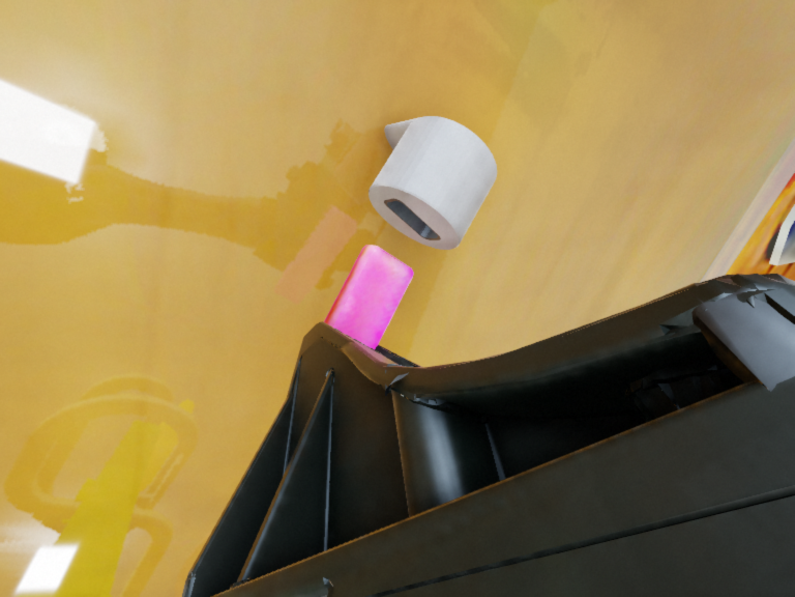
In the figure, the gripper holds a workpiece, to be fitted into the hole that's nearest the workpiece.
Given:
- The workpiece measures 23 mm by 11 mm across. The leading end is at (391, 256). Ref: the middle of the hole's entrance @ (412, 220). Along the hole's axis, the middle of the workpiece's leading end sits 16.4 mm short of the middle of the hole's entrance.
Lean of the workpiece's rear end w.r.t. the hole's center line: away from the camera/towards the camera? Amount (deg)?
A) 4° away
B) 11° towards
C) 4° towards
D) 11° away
A
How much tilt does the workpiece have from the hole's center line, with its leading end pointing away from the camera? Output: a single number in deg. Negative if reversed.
-4
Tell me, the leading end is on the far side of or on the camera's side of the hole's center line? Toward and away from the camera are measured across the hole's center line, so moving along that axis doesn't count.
Far side
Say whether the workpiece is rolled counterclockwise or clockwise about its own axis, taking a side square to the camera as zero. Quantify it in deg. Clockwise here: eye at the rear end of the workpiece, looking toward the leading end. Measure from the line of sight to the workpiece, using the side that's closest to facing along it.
Clockwise, 28°
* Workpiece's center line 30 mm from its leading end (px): (357, 322)
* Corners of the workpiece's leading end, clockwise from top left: (364, 241), (376, 243), (417, 270), (404, 267)
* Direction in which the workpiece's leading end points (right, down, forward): [0.46, -0.89, 0.06]
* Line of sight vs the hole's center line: 69°
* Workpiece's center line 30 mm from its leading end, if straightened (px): (353, 320)
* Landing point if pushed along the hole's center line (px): (411, 223)
